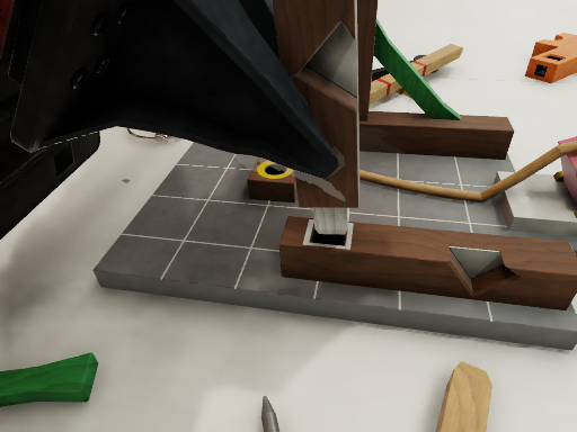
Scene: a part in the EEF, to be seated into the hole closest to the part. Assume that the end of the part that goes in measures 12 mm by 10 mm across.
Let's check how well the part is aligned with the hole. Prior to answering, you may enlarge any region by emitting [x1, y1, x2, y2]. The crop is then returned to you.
[260, 150, 400, 290]
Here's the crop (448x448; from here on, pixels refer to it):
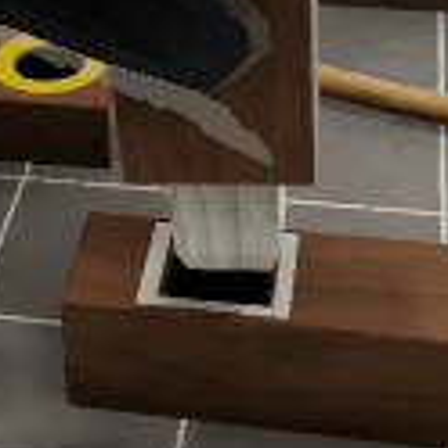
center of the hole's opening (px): (219, 267)
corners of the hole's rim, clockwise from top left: (172, 233), (278, 243), (270, 304), (157, 292)
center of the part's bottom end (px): (232, 249)

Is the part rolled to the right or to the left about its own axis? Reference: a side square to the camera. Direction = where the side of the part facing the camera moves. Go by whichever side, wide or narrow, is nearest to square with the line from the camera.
left

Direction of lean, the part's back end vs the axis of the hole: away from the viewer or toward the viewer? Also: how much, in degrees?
0 degrees
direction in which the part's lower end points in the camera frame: [0.12, 0.79, 0.61]
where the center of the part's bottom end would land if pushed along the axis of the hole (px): (231, 287)

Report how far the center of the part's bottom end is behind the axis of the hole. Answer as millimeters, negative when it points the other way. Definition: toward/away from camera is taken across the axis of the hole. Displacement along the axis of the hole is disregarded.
-4

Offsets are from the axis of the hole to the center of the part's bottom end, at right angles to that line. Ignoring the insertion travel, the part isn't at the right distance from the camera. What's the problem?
It's too close to the camera.

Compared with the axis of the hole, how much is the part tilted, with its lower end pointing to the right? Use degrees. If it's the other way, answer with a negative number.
4
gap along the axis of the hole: 6 mm
